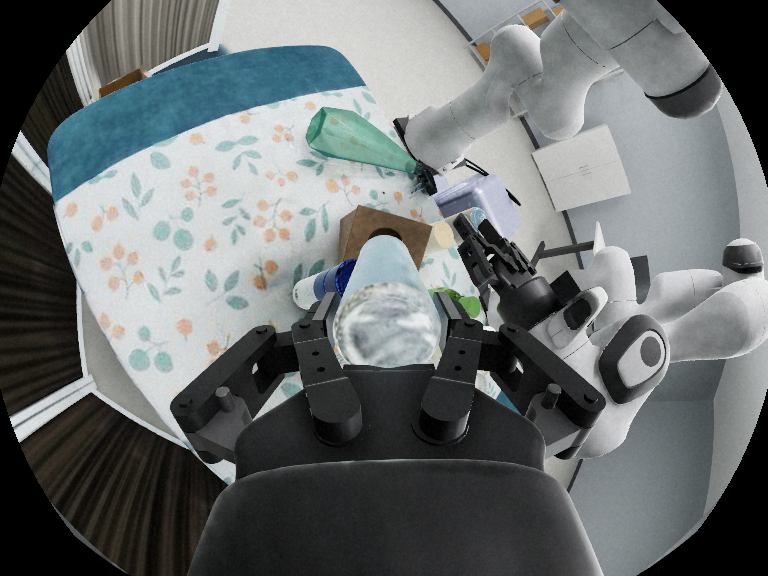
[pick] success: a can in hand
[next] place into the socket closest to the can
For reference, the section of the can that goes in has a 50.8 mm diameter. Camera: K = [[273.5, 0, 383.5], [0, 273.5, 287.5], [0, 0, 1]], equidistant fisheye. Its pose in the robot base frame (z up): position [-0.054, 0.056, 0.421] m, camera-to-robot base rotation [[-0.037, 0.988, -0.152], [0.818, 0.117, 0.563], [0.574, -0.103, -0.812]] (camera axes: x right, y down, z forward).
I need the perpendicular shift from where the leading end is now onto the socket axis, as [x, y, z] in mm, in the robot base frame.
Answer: [0.4, 0.6, 0.2]

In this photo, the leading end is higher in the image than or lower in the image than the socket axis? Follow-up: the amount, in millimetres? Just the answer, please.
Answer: 0 mm

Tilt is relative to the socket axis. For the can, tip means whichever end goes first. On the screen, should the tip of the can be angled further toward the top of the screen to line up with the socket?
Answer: No

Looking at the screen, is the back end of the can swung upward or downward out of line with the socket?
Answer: downward

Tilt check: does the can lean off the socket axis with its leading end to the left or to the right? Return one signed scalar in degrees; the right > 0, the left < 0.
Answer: -0.6

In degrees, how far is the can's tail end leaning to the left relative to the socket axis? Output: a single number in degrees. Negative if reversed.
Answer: -0.6

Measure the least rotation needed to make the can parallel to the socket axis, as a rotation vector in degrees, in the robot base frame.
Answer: [1, -4, -3]

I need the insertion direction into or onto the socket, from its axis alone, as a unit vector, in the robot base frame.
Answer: [-0.41, 0.51, -0.75]

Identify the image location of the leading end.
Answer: x=384, y=260

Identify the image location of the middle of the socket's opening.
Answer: x=384, y=245

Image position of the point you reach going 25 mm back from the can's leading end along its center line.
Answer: x=384, y=267

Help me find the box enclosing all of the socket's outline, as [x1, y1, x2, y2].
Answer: [366, 227, 403, 264]

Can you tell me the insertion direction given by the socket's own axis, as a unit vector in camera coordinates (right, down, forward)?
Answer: [0.00, -0.27, 0.96]

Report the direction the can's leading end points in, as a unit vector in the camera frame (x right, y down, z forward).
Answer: [-0.01, -0.35, 0.94]

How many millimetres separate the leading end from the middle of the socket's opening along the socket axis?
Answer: Can't tell exactly when looking along the axis: roughly 104 to 145 mm. A side view would help.

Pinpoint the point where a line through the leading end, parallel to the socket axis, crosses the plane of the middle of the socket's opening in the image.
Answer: x=384, y=245
